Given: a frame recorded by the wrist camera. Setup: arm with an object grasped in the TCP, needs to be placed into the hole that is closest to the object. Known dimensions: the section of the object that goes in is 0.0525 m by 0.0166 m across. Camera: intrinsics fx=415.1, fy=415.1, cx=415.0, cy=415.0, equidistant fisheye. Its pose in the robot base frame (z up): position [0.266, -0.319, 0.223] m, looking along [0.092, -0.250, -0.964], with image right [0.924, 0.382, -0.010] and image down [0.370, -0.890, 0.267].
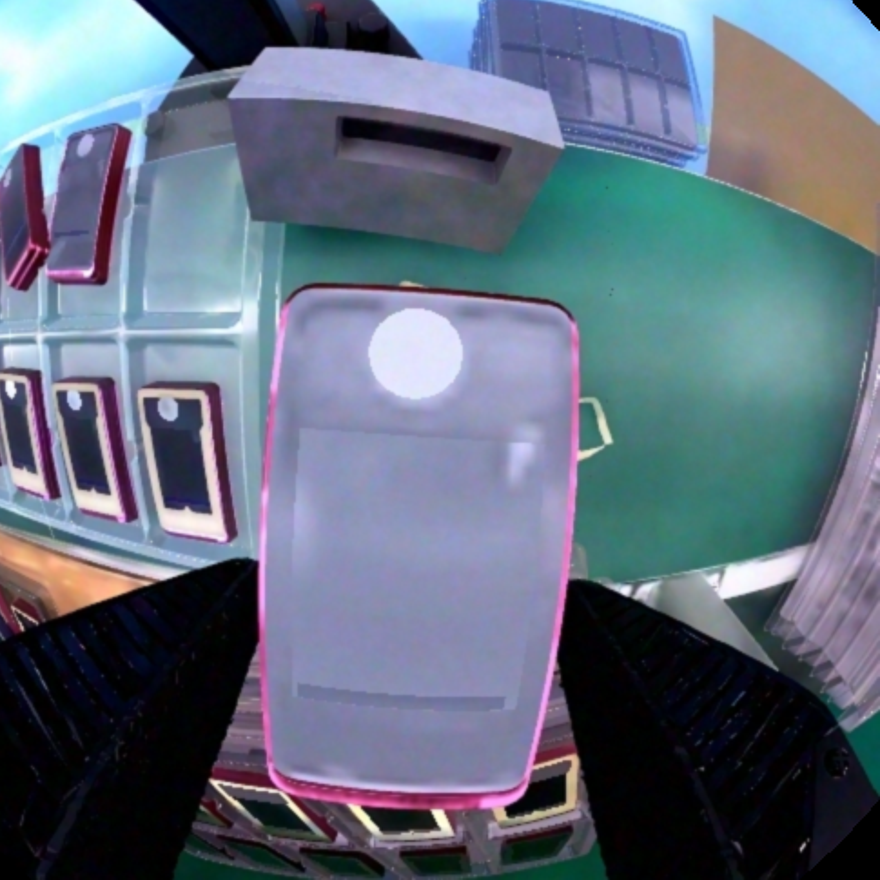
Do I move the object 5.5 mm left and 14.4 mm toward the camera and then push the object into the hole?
Not yet. That move goes the wrong way. Swing the object's rear end 9.7 degrees toward the camera, pivoting on its leading end. Roll it 8.8 degrees clockwise, as seen from its rear end. Move the object 5.5 mm left and 14.4 mm away from the camera. Then slide it straight in.

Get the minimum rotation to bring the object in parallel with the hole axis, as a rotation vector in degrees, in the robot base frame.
[-9, -3, -1]

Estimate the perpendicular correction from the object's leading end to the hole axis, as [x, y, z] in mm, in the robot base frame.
[-3.1, -8.9, -12.2]

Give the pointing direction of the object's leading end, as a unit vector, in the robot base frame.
[-0.29, 0.88, -0.37]

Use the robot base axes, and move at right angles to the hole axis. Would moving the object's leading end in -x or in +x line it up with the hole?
-x
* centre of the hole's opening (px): (421, 149)
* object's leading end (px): (431, 303)
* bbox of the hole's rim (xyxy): [334, 115, 513, 186]
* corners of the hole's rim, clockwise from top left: (335, 115), (513, 148), (495, 186), (334, 158)
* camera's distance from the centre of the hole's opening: 13.5 cm
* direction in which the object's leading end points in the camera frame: [0.07, -0.99, 0.11]
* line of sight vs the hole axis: 37.1 degrees
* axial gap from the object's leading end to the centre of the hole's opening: 66.0 mm
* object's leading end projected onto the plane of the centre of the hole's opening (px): (443, 114)
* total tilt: 9.7 degrees
